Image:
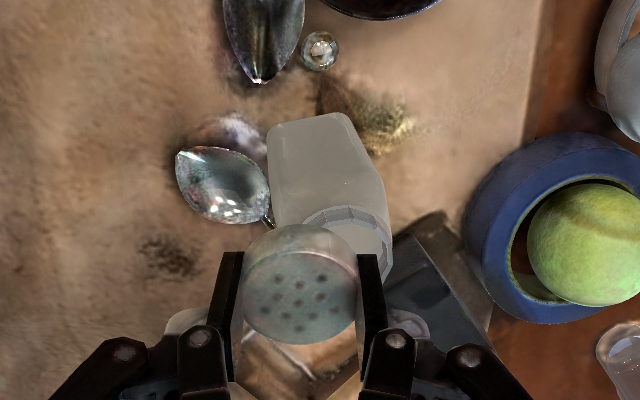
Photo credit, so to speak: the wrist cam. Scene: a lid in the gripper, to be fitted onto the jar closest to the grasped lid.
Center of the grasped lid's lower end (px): x=299, y=271
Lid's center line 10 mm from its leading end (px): x=299, y=289
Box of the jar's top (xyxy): [296, 218, 393, 302]
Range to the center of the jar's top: 21.2 cm
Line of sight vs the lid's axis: 37 degrees
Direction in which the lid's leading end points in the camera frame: [-0.02, -0.50, 0.87]
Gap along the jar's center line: 5.2 mm
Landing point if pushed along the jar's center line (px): x=298, y=263
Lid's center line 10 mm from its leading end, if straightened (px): x=302, y=288
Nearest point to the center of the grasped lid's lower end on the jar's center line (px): x=347, y=270
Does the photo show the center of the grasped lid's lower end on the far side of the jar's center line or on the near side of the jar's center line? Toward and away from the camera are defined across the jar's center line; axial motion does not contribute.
Near side
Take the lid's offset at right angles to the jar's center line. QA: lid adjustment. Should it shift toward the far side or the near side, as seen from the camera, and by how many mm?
Far side, 4.1 mm
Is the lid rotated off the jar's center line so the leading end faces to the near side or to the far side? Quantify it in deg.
Near side, 2 degrees
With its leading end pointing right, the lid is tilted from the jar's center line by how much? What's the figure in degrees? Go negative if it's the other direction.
6
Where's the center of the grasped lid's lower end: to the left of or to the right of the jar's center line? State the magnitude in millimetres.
Left, 16.3 mm
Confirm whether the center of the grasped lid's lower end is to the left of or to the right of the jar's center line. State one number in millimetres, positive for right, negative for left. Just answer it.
-16.3
